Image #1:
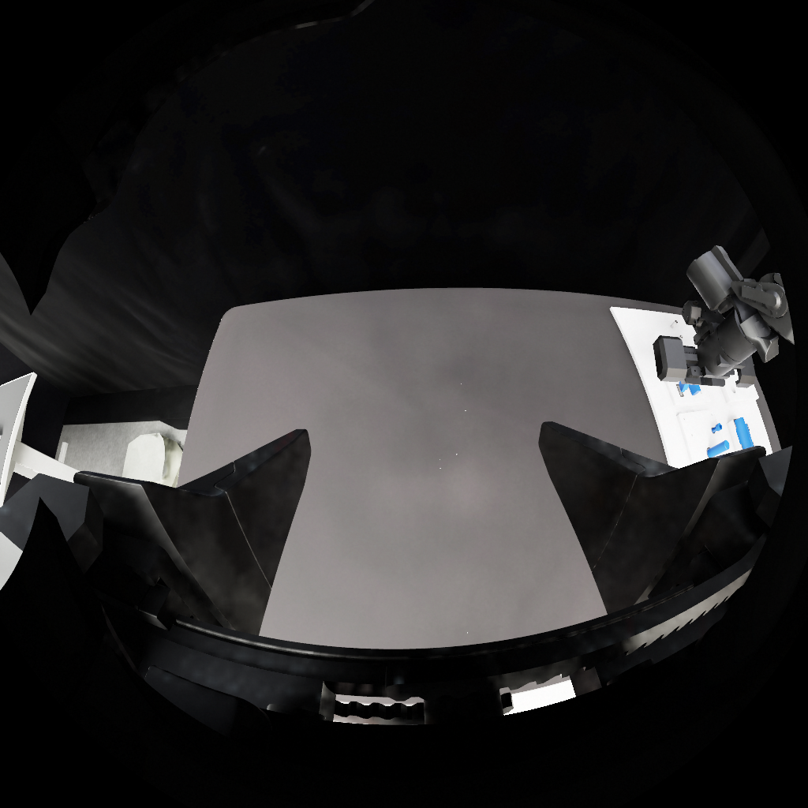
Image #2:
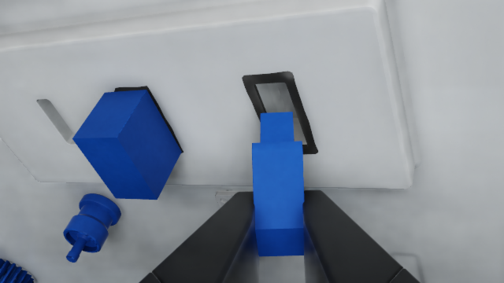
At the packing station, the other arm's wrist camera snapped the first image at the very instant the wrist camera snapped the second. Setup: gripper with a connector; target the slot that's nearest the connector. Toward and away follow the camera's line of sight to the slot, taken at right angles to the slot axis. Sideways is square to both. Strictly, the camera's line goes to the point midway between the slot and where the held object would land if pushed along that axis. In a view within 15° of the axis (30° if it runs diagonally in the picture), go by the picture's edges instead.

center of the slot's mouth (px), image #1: (680, 390)
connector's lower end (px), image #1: (681, 387)
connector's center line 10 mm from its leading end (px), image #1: (683, 384)
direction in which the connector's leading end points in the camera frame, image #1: [0.29, 0.49, 0.82]
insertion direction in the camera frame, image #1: [0.03, 0.44, 0.90]
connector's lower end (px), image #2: (278, 141)
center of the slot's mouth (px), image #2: (281, 116)
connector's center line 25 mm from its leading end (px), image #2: (280, 239)
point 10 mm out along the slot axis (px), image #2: (269, 149)
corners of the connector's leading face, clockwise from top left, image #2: (260, 113), (292, 111), (294, 167), (265, 168)
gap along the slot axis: 5 mm
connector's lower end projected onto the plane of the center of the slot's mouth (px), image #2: (284, 125)
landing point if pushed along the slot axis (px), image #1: (679, 389)
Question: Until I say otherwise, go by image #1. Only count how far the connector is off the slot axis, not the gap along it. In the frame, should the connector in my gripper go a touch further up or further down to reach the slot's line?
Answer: down
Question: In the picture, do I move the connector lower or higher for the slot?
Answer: Move it lower in the picture.
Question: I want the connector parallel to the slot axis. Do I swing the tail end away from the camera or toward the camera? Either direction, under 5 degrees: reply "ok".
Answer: away
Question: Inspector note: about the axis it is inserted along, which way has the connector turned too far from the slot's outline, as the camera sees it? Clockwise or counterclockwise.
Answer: clockwise
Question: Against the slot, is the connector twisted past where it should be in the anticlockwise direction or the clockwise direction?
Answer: clockwise
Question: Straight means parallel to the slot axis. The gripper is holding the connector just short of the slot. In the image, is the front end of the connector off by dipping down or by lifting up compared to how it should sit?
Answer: down
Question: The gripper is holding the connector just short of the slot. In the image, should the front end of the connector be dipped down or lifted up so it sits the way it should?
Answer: up
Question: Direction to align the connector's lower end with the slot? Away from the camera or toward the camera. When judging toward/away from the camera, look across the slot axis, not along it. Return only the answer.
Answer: toward
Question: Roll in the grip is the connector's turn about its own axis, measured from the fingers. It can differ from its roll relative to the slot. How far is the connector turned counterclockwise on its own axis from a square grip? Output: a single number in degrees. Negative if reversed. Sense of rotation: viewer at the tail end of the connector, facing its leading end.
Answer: -0.3
